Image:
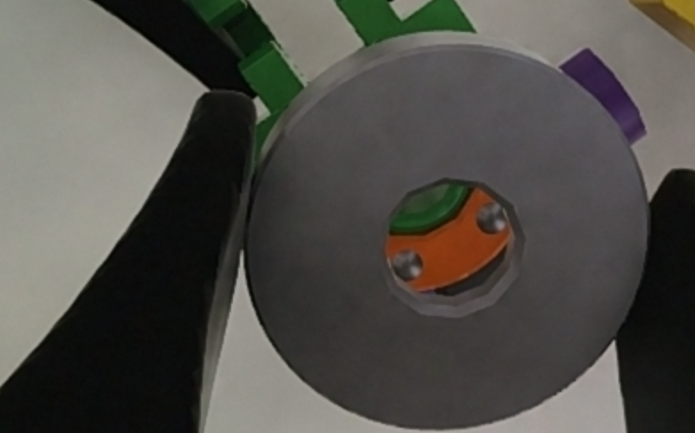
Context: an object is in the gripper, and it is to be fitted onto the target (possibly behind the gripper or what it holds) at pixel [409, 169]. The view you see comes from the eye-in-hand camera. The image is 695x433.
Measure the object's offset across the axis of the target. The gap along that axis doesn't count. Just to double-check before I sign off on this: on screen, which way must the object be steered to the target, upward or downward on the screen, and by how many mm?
Upward, 2 mm
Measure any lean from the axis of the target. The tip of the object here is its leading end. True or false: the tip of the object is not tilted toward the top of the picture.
False
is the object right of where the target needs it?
yes
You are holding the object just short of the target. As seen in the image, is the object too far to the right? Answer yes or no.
Yes
